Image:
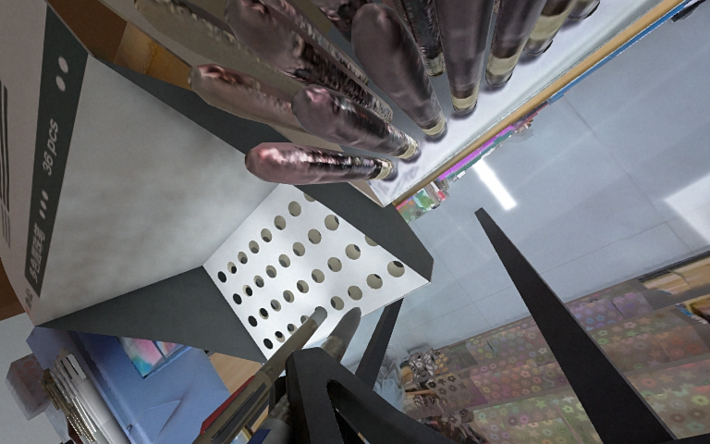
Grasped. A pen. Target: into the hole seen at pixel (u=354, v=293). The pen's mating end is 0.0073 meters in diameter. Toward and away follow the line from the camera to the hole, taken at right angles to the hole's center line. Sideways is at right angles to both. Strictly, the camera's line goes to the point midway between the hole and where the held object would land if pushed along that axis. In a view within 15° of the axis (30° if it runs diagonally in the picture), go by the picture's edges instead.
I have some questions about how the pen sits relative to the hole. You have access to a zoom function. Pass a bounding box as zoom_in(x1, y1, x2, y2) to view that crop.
zoom_in(310, 270, 410, 370)
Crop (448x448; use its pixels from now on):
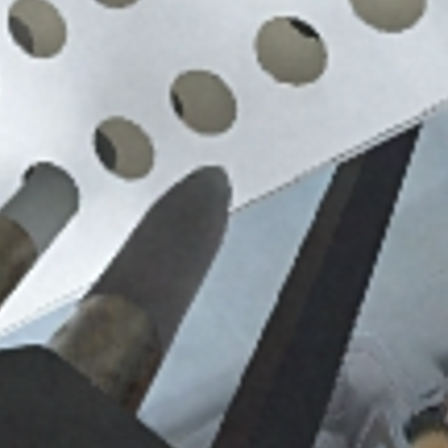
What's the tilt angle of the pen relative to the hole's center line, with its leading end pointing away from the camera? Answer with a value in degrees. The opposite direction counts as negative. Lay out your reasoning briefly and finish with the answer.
Leading end at [219, 173]
50 mm back along its center line: [111, 345]
If it were straight, that would be at [56, 429]
The difference has a component of 86.0 px towards the camera
At about 6.76 px/mm, that's 86.0 / 6.76 = 12.7 mm
Its rear end leans asin(12.7 / 50) = 15° that way, so its leading end points away from the camera
So: 15
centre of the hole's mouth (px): [203, 102]
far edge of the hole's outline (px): [186, 127]
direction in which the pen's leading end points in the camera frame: [0.24, 0.00, 0.97]
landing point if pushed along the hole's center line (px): [244, 133]
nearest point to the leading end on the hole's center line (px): [175, 140]
